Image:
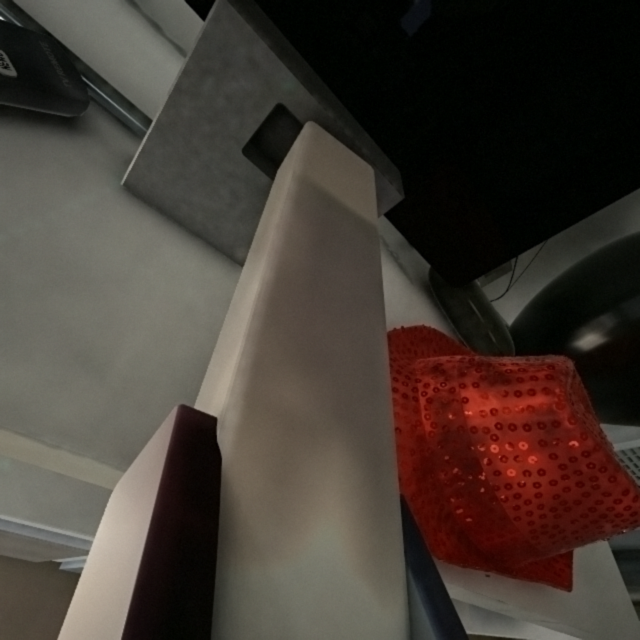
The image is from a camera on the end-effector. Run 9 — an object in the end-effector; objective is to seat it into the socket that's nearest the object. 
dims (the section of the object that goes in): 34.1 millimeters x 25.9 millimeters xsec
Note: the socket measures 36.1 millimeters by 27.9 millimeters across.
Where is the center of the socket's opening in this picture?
[291, 159]

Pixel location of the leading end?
[325, 169]

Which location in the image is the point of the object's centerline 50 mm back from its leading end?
[315, 234]

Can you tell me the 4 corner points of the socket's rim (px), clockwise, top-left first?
[279, 99], [342, 166], [301, 206], [239, 151]

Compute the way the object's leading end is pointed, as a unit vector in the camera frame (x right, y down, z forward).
[0.08, -0.73, 0.67]

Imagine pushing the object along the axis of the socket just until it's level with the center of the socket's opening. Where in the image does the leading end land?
[326, 163]

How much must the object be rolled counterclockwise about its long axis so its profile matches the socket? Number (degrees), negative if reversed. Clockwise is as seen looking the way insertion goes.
-10

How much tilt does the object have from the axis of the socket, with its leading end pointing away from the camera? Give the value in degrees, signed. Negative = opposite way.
1

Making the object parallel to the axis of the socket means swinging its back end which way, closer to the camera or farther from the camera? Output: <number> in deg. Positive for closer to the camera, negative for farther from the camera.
-1

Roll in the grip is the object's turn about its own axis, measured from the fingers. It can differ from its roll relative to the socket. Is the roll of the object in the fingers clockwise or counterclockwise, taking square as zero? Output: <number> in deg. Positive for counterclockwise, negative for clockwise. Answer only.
5

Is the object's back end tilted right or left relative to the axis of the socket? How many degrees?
Left, 1°

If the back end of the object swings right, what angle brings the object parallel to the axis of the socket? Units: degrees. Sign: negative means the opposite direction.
1
